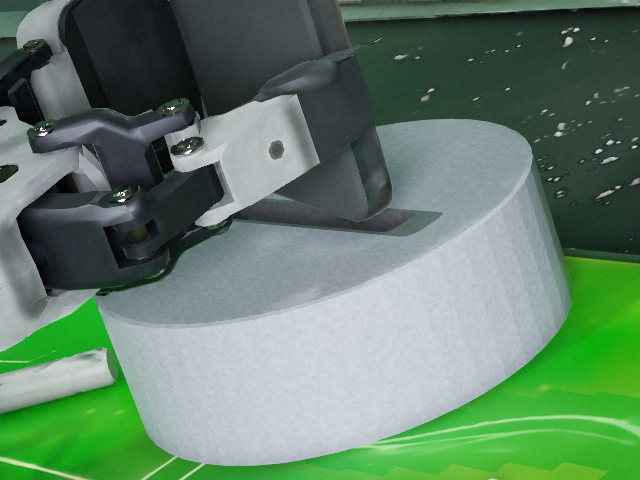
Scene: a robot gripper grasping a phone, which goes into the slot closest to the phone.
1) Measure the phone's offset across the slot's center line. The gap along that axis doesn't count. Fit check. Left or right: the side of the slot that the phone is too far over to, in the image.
Right
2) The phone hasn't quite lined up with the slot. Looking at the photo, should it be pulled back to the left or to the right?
It should be pulled back to the left.
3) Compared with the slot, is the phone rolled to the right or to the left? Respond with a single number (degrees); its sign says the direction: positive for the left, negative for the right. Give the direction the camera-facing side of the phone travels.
10
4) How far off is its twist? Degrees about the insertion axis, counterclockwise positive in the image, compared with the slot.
-10
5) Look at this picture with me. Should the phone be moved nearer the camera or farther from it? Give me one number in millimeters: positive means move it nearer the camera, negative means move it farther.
-4.1 mm
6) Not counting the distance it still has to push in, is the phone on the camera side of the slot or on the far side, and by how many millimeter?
On the camera side, 4.1 mm.
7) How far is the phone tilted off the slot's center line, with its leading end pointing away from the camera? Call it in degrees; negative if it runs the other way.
3
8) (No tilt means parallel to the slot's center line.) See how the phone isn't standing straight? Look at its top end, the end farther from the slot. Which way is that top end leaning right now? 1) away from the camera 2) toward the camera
2
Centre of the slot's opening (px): (309, 214)
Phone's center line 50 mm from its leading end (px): (261, 39)
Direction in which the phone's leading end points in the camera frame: [0.28, 0.87, 0.40]
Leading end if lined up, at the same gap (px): (303, 196)
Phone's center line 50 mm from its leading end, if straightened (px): (257, 38)
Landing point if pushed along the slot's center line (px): (318, 216)
